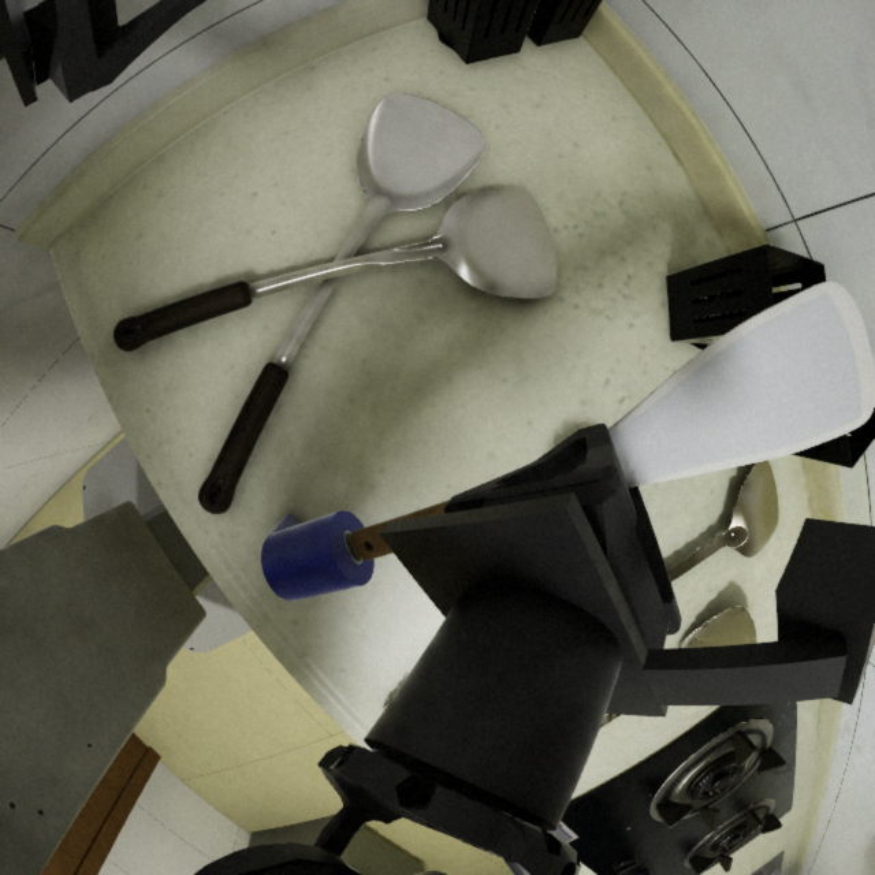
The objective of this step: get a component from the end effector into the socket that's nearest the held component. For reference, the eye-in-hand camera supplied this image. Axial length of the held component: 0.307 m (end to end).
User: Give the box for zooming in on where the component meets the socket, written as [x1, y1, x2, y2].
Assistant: [260, 480, 400, 620]
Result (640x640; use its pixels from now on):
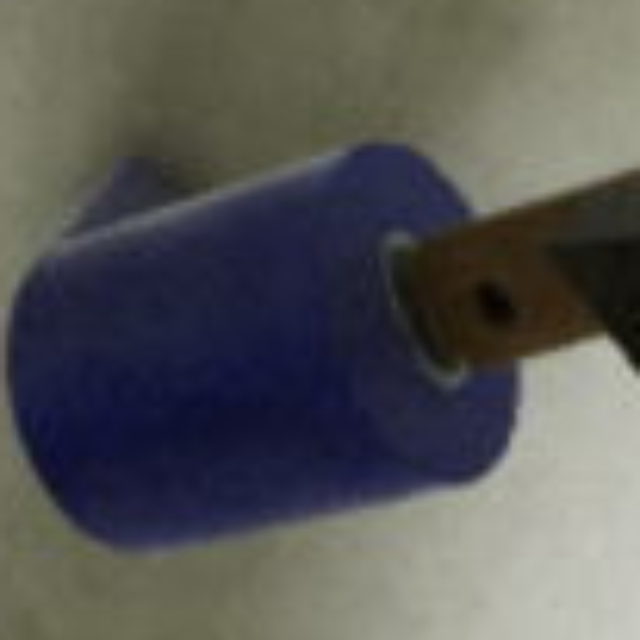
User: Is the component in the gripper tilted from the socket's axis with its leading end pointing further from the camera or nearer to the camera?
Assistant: Further
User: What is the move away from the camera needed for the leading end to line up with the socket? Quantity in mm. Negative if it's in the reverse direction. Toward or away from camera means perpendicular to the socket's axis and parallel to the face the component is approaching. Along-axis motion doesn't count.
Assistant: 9.2
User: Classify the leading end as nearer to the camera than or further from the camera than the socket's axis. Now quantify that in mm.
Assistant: Nearer, 9.2 mm
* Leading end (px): [436, 309]
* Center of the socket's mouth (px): [426, 310]
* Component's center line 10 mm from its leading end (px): [487, 293]
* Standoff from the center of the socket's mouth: 7.3 mm
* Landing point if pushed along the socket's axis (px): [394, 321]
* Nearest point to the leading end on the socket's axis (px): [467, 298]
